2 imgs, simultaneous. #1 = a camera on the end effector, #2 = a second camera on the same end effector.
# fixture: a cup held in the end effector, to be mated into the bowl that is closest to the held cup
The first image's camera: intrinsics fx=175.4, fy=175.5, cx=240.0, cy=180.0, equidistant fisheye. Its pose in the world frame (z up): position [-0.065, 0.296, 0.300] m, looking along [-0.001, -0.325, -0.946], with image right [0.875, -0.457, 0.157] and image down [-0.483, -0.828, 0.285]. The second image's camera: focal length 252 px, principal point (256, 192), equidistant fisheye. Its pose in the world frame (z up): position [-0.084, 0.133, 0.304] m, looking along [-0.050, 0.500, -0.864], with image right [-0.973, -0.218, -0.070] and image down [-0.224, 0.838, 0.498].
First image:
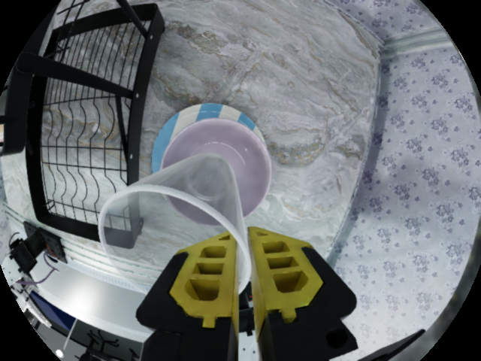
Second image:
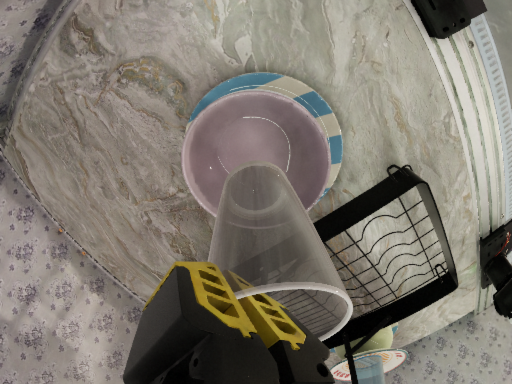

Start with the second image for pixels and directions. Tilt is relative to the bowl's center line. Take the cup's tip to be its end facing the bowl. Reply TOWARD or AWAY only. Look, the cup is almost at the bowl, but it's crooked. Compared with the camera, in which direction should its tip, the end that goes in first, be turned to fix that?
AWAY

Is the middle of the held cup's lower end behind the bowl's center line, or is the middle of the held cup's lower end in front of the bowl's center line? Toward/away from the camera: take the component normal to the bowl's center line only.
Behind

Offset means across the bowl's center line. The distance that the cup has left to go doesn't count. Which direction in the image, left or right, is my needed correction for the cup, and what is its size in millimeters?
Left, 4.6 mm

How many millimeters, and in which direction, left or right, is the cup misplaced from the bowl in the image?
4.6 mm, right
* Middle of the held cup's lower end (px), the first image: (209, 177)
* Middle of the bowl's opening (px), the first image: (216, 176)
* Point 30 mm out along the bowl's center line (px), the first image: (217, 183)
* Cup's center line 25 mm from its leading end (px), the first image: (205, 184)
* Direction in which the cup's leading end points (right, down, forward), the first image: [0.00, -0.33, 0.94]
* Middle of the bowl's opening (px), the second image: (254, 168)
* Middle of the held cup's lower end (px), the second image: (256, 189)
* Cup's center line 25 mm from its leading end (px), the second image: (258, 204)
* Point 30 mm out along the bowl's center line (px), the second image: (252, 182)
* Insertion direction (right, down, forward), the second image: [0.07, -0.50, 0.86]
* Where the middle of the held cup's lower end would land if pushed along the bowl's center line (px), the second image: (257, 178)
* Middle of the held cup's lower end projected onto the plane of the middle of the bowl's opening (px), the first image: (209, 172)

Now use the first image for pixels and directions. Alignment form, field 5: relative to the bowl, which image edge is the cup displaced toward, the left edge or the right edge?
Left edge

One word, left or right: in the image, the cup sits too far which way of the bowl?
left

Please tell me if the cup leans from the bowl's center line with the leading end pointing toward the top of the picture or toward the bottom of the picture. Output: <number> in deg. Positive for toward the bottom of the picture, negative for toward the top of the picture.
-3

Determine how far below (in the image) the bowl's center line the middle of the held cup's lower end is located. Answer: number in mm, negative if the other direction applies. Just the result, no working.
-6.0

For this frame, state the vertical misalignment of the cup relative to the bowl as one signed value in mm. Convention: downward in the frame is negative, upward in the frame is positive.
+6.0 mm
